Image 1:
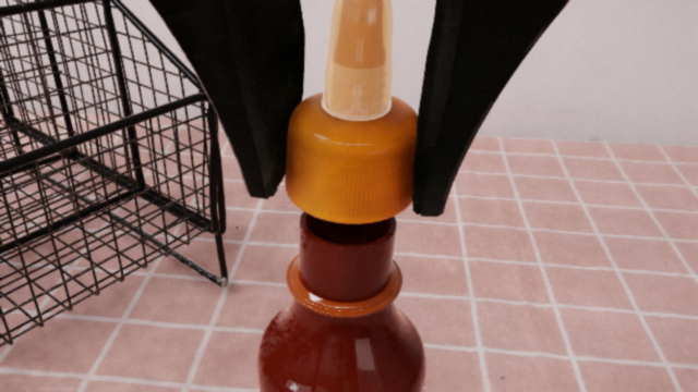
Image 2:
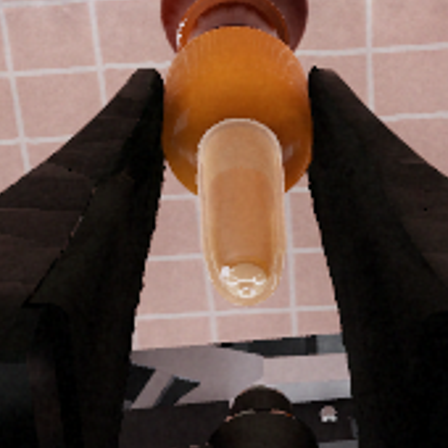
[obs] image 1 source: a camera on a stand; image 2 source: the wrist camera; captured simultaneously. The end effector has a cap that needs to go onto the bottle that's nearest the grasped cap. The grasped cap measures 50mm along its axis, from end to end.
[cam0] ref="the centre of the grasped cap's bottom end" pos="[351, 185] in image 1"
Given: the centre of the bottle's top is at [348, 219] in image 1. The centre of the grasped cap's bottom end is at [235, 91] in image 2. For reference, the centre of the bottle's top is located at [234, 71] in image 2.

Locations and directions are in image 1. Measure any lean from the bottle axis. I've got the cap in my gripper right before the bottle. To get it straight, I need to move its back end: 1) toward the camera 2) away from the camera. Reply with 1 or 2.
2
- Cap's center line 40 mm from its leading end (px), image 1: [357, 24]
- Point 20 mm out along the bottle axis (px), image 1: [351, 149]
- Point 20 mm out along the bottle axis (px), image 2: [234, 114]
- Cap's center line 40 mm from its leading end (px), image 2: [238, 230]
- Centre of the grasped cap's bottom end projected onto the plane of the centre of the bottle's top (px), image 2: [235, 71]
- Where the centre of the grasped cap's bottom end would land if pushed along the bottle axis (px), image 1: [349, 219]
